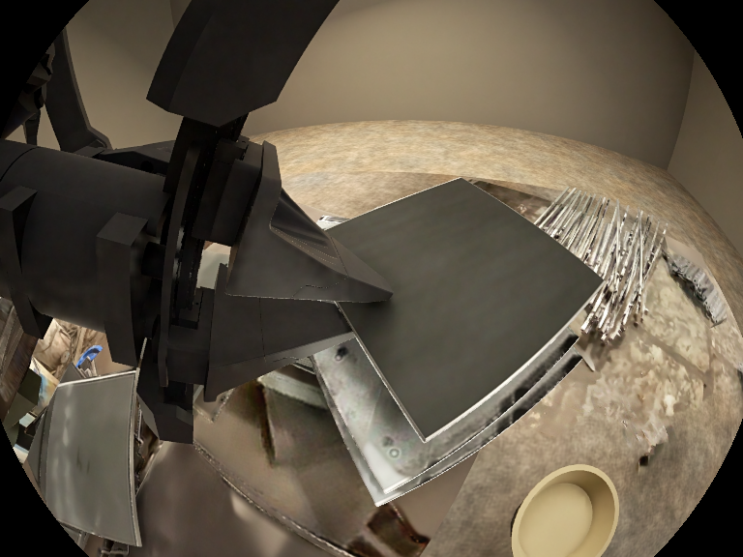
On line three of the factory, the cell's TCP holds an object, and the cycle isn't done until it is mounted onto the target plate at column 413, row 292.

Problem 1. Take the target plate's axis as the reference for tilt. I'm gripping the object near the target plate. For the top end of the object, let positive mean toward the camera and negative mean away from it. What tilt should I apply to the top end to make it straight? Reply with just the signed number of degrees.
-4
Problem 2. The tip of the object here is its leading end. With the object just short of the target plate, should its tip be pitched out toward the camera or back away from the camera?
Out toward the camera
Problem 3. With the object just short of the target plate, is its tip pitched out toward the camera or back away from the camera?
Back away from the camera
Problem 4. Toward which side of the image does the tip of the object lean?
Right
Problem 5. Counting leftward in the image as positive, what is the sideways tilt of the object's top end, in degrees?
2°
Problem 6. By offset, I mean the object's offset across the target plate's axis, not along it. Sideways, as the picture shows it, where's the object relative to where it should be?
Too far right
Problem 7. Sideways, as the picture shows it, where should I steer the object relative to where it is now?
Further left
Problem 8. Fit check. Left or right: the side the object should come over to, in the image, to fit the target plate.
Left
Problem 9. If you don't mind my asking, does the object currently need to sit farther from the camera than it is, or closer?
closer
